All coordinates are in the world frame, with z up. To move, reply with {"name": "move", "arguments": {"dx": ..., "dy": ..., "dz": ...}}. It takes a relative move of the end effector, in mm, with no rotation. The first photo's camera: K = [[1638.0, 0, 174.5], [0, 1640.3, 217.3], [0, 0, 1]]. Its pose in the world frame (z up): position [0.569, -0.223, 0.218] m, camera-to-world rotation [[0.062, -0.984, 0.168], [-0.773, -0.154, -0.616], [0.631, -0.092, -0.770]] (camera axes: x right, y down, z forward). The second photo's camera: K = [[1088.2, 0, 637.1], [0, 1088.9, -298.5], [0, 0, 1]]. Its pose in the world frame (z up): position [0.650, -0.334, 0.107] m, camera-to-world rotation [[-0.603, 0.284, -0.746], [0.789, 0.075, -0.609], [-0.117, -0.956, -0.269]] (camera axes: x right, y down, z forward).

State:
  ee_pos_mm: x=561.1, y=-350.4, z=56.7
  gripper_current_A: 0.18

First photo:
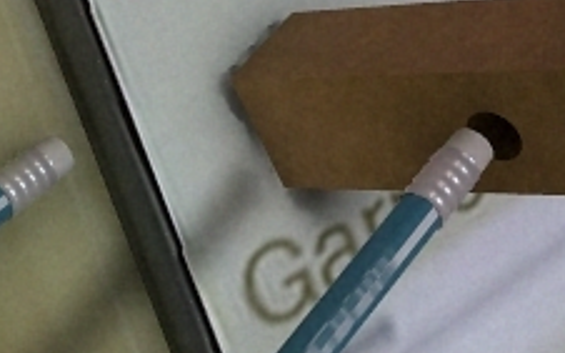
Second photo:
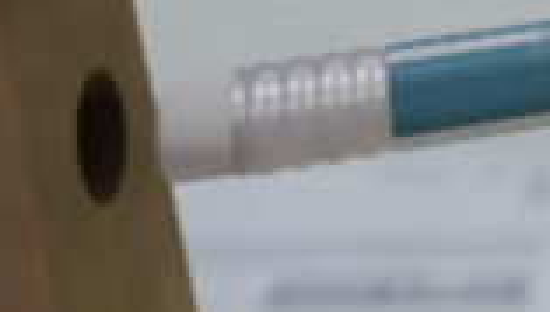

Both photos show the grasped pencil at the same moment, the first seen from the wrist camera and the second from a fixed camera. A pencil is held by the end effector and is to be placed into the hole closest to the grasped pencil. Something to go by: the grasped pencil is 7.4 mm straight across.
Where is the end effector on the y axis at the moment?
-350.4

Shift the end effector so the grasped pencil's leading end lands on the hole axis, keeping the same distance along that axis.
{"name": "move", "arguments": {"dx": -1.4, "dy": -1.6, "dz": -0.5}}
